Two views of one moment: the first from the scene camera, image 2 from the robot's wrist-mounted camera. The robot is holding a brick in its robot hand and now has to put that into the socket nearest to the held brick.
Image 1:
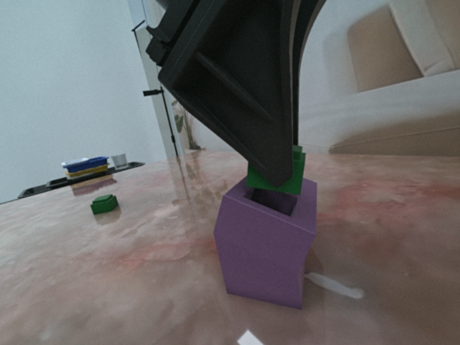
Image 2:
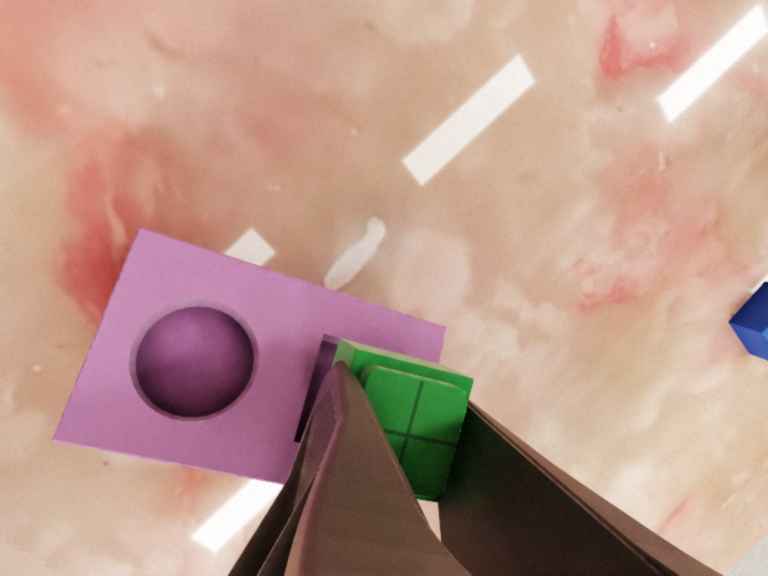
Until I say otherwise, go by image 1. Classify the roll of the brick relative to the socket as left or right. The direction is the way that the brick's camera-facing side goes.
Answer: right
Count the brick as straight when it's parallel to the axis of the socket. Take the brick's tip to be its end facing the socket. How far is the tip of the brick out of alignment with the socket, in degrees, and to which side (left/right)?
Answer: 13 degrees, right
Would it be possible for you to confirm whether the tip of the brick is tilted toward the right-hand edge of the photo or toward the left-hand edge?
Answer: It is tilted toward the right-hand edge.
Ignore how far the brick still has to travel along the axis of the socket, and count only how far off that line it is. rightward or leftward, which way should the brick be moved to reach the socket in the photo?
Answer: rightward
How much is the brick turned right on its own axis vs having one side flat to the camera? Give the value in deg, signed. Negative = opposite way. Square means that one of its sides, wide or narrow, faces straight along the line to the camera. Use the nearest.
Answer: -6
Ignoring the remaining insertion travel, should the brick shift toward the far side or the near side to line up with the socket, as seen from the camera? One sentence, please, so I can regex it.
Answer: It should shift toward the far side.
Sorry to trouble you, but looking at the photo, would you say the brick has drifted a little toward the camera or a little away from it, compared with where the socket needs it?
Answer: toward
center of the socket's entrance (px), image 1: (272, 197)
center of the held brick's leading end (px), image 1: (276, 182)
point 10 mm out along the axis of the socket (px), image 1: (276, 184)
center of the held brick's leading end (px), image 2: (377, 407)
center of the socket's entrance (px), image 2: (360, 401)
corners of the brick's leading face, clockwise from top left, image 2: (339, 338), (443, 364), (413, 472), (306, 453)
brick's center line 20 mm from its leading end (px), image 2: (401, 430)
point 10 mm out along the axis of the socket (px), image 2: (371, 402)
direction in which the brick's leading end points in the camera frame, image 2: [-0.29, -0.03, 0.96]
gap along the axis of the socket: 12 mm
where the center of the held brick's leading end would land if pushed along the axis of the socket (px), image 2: (364, 405)
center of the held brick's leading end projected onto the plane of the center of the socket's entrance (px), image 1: (270, 197)
